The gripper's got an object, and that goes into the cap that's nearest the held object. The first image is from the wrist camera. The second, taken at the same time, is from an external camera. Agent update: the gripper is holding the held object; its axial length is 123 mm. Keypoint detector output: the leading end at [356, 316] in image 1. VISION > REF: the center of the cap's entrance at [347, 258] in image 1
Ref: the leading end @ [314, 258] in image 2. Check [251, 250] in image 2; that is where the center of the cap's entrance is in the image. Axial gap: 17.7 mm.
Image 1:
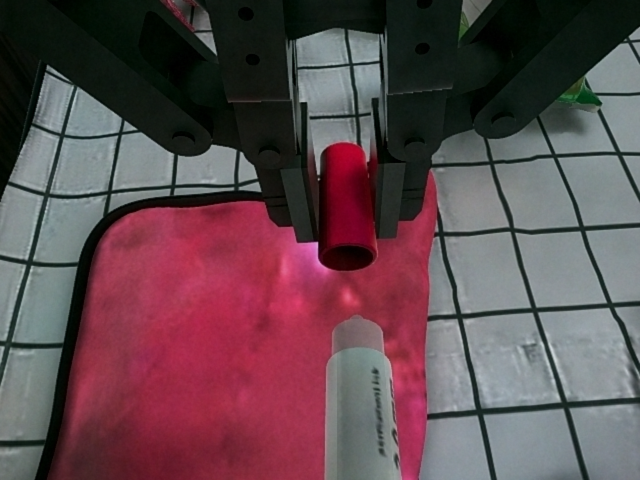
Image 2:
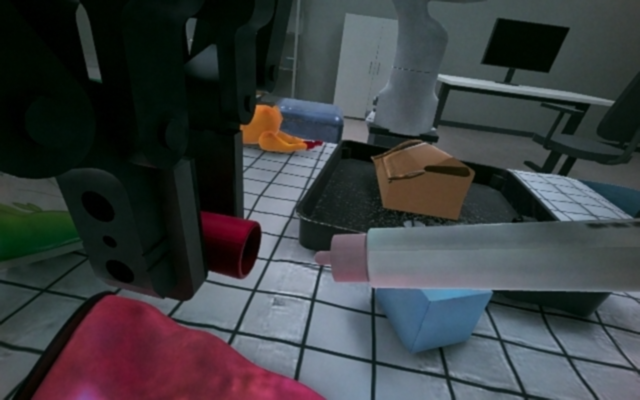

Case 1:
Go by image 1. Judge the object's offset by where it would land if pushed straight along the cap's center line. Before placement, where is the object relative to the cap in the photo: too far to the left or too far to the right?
It's too far to the right.
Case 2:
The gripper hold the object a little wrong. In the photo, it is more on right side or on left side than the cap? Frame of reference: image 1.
Right side
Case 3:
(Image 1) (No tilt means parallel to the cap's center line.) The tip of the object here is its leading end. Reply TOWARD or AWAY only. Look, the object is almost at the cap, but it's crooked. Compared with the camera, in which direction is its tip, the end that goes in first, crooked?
AWAY
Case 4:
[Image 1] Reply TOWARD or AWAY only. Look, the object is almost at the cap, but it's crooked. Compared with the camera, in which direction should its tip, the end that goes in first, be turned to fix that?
TOWARD
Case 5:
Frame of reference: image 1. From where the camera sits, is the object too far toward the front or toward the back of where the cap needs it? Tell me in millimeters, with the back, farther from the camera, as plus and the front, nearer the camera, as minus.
-1 mm
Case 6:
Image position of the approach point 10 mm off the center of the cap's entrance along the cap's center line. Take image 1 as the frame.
[349, 291]
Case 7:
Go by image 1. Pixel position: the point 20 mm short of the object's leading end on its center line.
[359, 383]
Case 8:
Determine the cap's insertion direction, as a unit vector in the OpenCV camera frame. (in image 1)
[-0.02, -0.85, 0.52]
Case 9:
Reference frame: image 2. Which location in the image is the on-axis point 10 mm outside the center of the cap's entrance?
[285, 258]
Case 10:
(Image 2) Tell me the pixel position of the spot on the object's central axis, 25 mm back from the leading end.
[409, 257]
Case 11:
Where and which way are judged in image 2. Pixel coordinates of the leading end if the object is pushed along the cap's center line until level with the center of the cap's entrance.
[253, 244]
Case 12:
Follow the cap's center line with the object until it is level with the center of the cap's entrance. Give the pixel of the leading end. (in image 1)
[353, 256]
